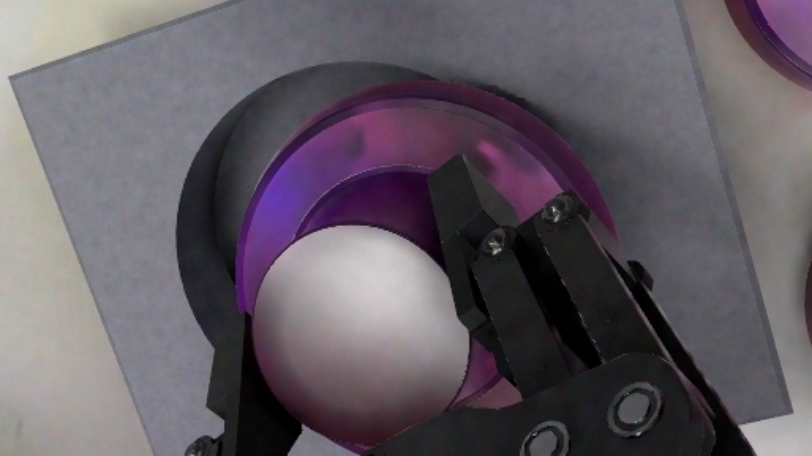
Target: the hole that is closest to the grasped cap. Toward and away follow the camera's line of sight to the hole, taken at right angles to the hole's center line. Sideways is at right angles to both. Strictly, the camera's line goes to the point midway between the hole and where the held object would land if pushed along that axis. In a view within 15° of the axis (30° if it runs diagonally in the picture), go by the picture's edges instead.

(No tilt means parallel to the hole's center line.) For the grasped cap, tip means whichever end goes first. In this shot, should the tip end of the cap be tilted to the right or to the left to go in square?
It should be tilted to the left.

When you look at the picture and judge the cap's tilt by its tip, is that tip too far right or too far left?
The tip is too far right.

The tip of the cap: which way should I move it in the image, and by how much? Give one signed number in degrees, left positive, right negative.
9°

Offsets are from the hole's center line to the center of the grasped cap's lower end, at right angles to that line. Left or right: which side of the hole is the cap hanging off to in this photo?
right

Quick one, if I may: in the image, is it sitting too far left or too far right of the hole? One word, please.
right

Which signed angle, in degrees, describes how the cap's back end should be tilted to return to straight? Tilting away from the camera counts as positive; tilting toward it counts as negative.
+3°

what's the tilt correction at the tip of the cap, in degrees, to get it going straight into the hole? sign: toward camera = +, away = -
+3°
